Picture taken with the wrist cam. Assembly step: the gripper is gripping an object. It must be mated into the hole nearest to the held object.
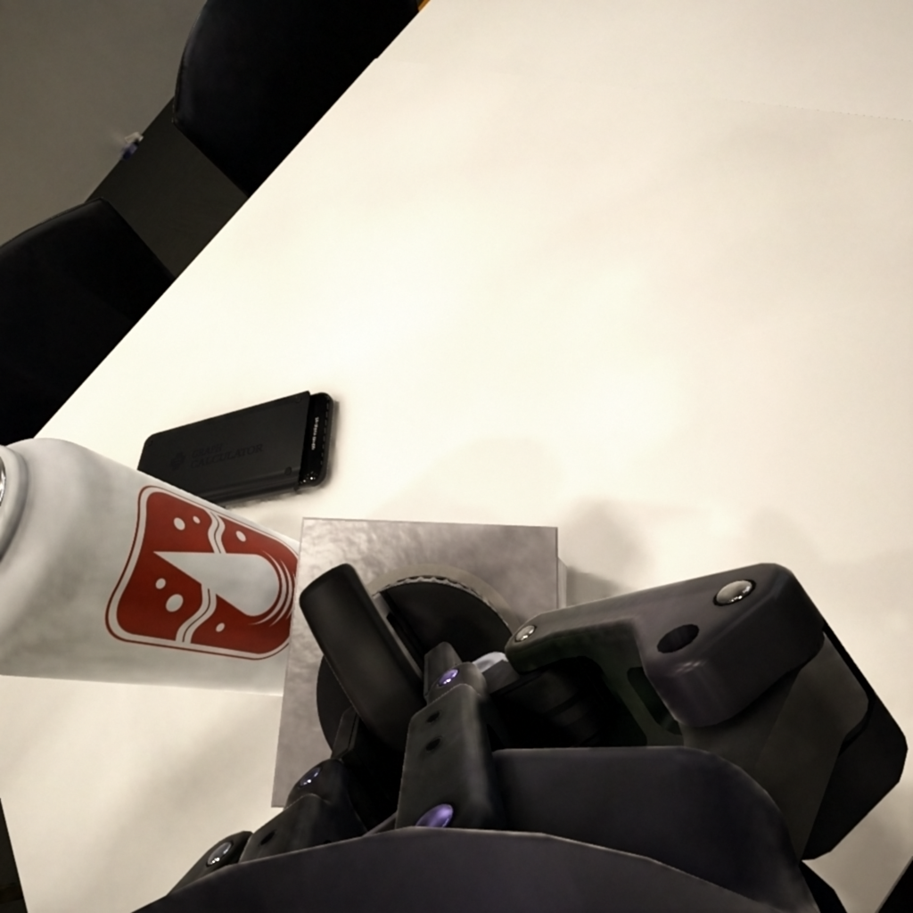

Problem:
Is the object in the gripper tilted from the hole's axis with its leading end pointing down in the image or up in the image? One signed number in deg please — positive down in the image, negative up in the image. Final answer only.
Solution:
-7.1
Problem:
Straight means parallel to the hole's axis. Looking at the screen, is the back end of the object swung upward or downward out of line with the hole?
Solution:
downward
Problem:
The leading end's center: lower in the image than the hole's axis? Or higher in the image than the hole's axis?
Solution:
higher
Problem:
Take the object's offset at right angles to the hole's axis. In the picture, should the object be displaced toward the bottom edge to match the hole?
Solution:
Yes
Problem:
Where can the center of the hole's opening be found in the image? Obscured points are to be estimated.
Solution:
[426, 669]
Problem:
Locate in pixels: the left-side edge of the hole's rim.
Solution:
[334, 669]
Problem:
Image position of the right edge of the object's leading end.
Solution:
[515, 670]
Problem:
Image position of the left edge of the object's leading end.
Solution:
[329, 672]
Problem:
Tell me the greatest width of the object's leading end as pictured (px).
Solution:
195 px
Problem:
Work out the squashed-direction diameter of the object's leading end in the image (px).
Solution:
185 px
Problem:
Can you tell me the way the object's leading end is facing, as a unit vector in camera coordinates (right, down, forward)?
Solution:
[-0.05, 0.13, 0.99]
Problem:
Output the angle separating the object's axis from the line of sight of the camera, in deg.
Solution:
13.9°
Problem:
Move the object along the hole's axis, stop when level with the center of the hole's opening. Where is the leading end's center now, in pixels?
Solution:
[424, 666]
